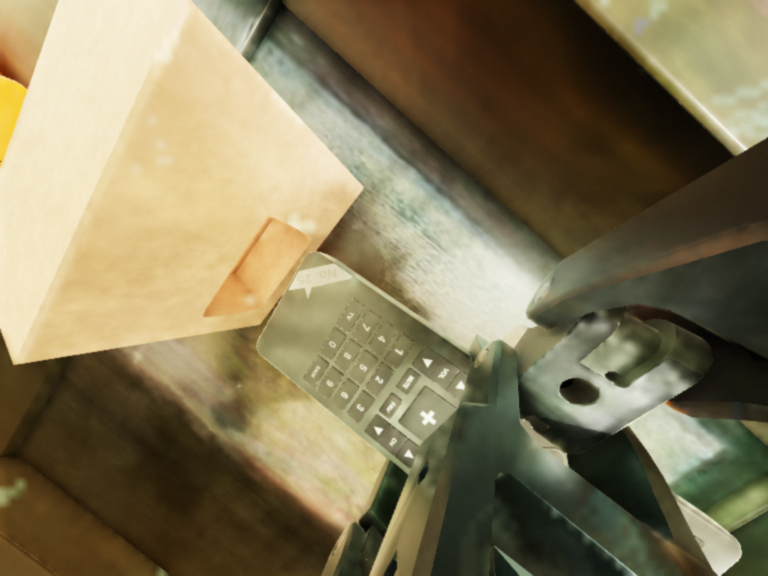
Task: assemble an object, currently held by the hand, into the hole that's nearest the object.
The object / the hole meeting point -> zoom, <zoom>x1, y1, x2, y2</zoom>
<zoom>100, 50, 570, 520</zoom>
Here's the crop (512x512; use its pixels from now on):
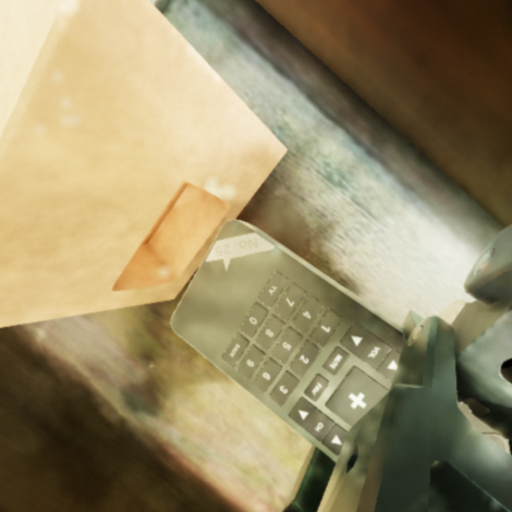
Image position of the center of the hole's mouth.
[176, 243]
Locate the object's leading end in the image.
[215, 269]
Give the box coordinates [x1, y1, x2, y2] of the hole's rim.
[112, 184, 228, 291]
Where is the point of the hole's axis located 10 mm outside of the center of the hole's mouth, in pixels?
[190, 259]
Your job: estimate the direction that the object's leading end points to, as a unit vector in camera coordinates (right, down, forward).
[-0.82, -0.55, 0.16]
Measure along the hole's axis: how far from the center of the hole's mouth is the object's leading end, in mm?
17.4 mm
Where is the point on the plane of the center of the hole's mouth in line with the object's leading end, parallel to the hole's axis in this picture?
[192, 242]
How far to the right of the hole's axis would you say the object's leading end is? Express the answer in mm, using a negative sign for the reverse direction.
4.9
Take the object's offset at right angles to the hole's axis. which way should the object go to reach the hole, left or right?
left
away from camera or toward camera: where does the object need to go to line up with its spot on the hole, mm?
toward camera, 5.6 mm
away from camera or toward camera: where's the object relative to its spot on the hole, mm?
away from camera, 5.6 mm
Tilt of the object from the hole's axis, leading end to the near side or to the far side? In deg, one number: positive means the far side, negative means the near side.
-1.2
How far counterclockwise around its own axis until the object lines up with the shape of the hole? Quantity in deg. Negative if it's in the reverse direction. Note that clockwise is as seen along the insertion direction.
1.5
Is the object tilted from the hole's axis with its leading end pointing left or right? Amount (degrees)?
Left, 11.4°
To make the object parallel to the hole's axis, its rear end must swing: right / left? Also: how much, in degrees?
Left, 11.4°
